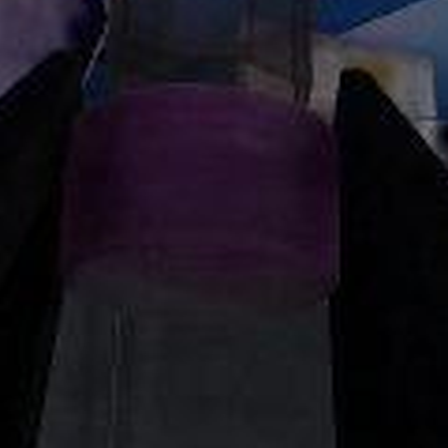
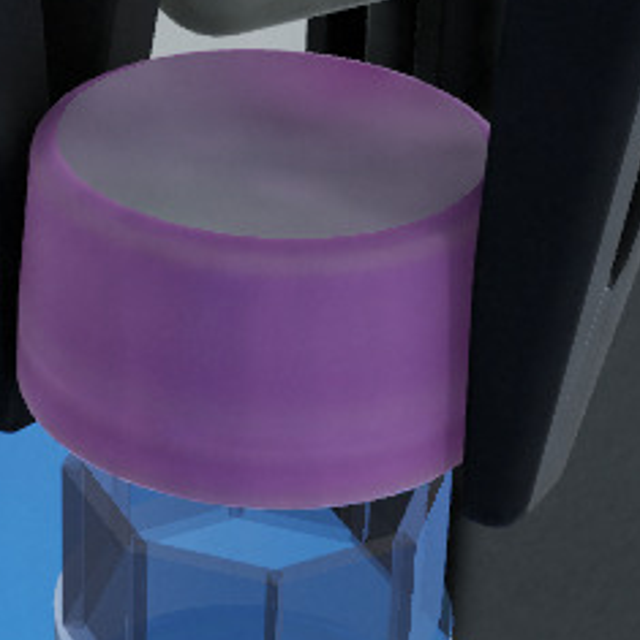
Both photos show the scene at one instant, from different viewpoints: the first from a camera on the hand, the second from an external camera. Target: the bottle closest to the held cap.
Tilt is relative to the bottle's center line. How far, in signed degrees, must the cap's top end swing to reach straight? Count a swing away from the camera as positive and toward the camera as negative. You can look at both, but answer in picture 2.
-5°
